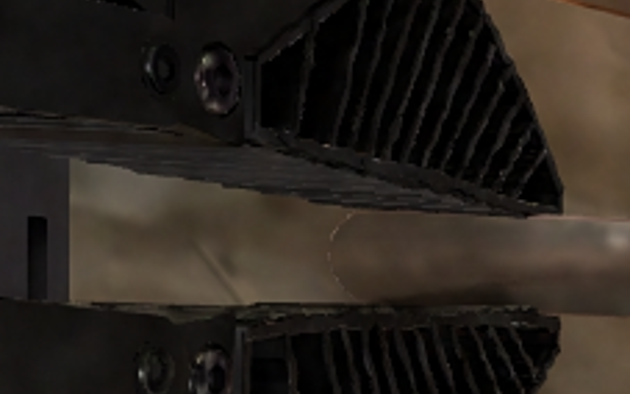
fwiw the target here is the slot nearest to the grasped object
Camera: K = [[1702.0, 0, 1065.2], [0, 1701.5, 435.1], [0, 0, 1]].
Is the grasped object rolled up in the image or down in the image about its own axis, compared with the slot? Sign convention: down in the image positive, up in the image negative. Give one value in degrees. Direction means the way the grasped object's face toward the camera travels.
10.0

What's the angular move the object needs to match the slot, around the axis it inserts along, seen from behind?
10.0 degrees clockwise

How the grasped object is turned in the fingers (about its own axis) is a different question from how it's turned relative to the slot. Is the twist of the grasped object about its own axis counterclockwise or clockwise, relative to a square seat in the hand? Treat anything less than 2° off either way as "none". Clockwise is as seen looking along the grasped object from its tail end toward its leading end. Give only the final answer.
Counterclockwise

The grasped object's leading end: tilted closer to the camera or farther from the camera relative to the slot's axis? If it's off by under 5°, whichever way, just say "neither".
neither

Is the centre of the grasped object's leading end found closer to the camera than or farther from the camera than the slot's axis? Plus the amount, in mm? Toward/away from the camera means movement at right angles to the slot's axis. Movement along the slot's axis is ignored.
0 mm
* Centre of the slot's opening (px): [37, 270]
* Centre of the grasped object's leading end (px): [331, 255]
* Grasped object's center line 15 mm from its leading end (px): [461, 261]
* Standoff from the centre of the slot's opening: 34 mm
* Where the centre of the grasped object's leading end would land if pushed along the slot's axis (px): [38, 247]
